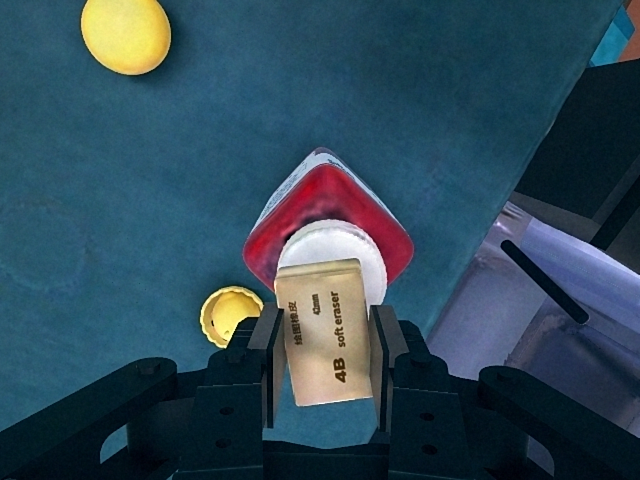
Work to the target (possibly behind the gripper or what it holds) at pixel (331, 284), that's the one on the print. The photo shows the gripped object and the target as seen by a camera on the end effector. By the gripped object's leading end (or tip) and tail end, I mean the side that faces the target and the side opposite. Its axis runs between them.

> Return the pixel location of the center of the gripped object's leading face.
(327, 324)
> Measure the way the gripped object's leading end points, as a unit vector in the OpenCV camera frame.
[0.02, -0.24, 0.97]
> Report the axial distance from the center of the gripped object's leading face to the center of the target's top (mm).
13
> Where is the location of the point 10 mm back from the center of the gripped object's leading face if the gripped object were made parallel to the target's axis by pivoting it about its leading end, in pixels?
(328, 337)
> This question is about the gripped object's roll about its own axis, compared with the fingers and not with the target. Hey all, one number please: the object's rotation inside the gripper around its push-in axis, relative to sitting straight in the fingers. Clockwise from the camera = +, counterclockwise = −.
-9°
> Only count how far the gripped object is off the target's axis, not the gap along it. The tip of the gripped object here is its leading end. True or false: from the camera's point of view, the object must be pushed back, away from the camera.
False
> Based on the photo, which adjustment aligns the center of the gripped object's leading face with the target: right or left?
Right
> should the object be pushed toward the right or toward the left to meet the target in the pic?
toward the right
